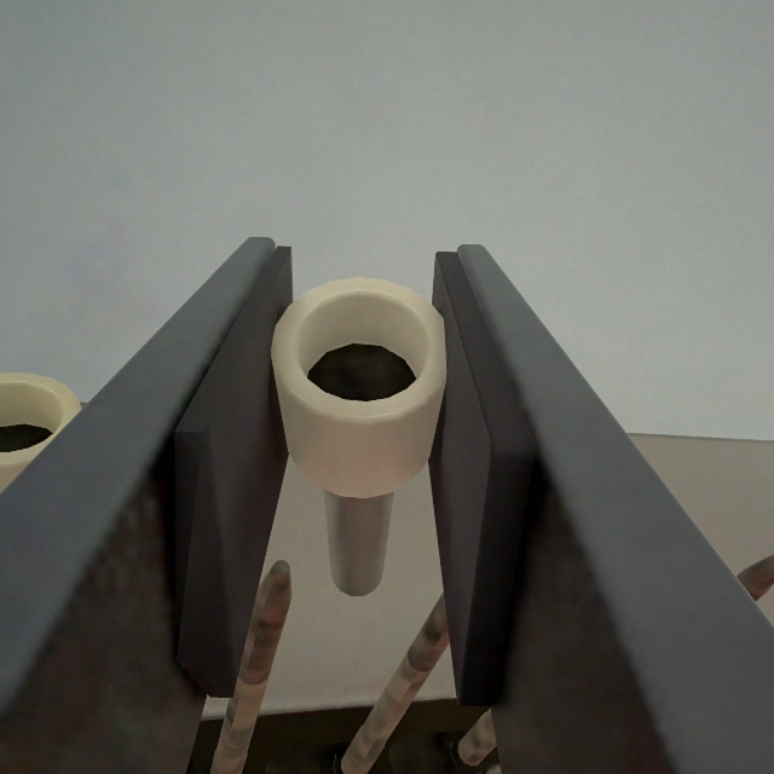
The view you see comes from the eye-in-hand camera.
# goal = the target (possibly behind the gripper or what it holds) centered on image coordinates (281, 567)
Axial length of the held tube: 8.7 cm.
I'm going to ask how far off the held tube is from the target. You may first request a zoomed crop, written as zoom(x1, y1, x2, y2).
zoom(230, 460, 460, 690)
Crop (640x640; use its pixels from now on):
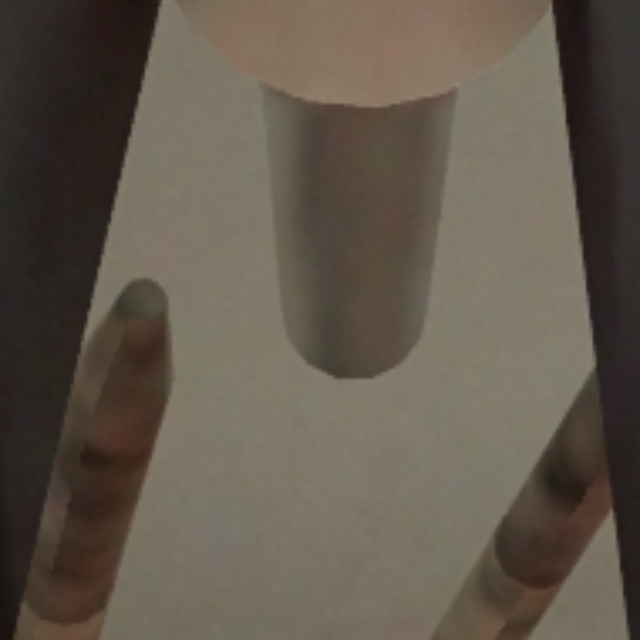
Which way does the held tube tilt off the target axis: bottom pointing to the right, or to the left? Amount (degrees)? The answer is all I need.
right, 8°
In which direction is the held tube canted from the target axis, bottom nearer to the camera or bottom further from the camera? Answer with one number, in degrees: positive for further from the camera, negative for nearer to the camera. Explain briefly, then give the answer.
If it were straight, the held tube would be seen about 35° from end-on
It's seen about 17° from end-on
Its upper end leans 35 - 17 = 18° nearer to the camera, so its bottom points further from the camera
Answer: 18
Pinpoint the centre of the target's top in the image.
(143,299)
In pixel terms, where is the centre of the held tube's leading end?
(354,306)
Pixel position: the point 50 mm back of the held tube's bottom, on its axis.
(361,47)
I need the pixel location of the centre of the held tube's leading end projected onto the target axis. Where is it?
(152,265)
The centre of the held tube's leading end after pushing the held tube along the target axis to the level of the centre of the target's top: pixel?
(341,338)
